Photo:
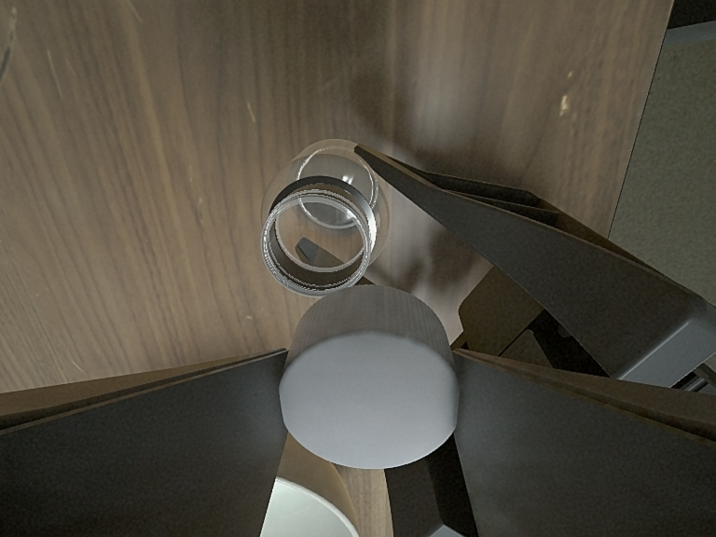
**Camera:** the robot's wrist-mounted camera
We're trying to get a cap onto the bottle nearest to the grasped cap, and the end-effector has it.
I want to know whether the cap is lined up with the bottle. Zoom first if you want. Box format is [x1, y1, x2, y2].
[190, 130, 590, 530]
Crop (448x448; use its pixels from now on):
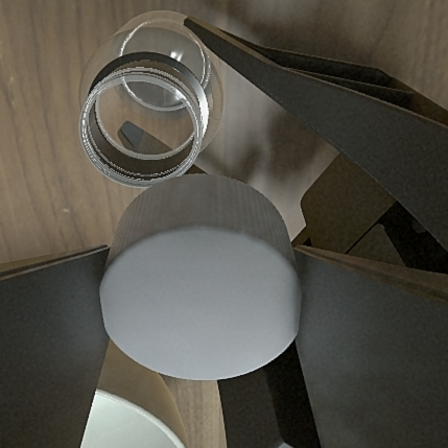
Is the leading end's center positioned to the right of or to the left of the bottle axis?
right
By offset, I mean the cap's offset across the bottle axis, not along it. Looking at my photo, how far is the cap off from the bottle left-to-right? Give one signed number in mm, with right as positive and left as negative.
+19 mm
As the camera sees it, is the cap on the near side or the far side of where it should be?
the far side
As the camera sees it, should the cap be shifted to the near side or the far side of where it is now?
the near side
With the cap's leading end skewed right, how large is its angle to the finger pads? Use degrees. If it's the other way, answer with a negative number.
-1
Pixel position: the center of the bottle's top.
(139, 135)
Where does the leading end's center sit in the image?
(205, 250)
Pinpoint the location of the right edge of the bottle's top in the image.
(202, 144)
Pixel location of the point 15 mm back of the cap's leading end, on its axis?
(205, 301)
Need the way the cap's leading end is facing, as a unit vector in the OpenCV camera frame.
[0.03, -0.44, 0.90]
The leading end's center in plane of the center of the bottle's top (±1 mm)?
no
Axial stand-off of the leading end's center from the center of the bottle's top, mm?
29 mm
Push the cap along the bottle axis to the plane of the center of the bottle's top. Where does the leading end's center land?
(204, 183)
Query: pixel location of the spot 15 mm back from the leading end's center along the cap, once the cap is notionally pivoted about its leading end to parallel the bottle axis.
(205, 301)
